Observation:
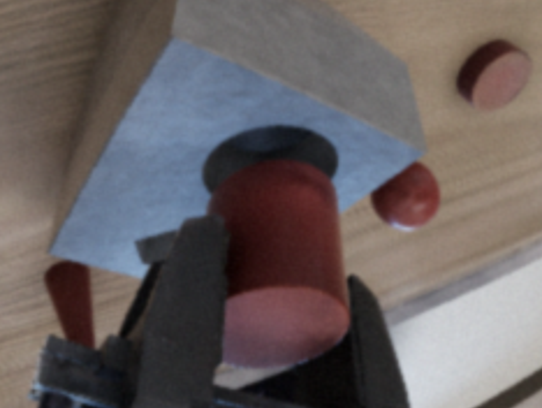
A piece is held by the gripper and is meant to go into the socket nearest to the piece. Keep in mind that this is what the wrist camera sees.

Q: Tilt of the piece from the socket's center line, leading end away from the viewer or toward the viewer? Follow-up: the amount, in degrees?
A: away, 11°
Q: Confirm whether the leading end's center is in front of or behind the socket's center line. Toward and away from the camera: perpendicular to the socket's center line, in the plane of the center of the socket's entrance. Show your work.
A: Leading end at [270, 210], socket at [268, 172]
Gap along the axis ≈ 8.3 mm
Pushed straight in, it lands at [270, 186]
Its miss has a component of 13.8 px away from the viewer
Scale that way ≈ 1.97 px/mm
Offset = 13.8 / 1.97 = 7.0 mm
Answer: behind
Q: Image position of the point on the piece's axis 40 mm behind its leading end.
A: [273, 332]
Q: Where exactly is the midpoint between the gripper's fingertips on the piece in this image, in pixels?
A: [268, 270]
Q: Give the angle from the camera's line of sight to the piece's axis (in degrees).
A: 47°
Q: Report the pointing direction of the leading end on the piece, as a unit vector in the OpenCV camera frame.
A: [-0.01, -0.75, 0.66]
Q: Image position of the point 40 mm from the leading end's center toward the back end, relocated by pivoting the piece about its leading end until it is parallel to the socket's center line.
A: [271, 345]
